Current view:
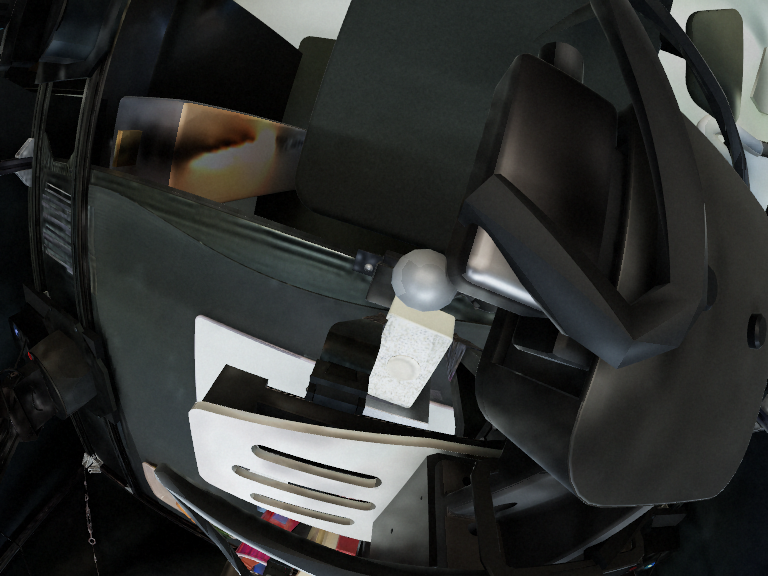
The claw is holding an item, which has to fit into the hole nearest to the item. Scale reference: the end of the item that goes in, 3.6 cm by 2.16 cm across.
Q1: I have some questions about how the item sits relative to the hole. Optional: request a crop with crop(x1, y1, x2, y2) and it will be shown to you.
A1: crop(300, 270, 490, 460)
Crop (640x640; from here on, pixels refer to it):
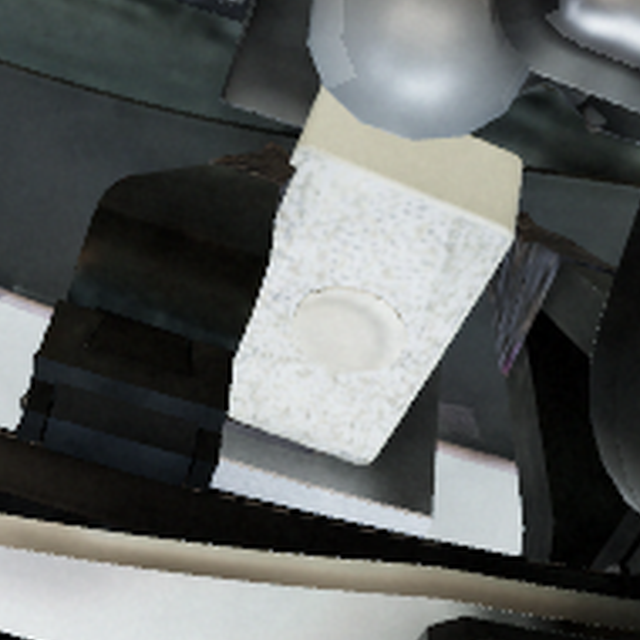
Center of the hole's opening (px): [240, 393]
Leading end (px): [297, 401]
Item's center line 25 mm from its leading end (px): [333, 322]
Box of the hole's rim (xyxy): [133, 331, 338, 459]
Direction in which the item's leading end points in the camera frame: [-0.26, 0.80, 0.55]
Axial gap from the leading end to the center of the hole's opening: 4 mm
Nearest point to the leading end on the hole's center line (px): [244, 379]
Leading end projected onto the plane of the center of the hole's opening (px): [292, 415]
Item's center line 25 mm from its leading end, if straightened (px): [331, 304]

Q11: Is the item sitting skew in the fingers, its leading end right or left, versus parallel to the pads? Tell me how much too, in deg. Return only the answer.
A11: 2° right

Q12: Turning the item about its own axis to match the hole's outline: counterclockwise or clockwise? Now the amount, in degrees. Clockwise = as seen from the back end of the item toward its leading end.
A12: 3° counterclockwise

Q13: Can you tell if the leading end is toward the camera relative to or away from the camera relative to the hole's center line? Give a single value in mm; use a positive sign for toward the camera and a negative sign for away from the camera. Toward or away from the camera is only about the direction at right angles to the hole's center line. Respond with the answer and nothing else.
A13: 1

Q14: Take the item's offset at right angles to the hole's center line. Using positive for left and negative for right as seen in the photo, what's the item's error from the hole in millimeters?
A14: -12 mm

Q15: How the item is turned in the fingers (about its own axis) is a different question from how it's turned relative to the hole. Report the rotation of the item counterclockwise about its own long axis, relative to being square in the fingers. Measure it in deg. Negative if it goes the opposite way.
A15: -8

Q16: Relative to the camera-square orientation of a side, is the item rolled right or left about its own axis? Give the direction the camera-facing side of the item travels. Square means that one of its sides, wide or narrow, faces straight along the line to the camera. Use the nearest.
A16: Right

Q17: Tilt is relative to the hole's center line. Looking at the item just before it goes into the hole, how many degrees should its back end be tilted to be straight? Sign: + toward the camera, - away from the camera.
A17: -12°
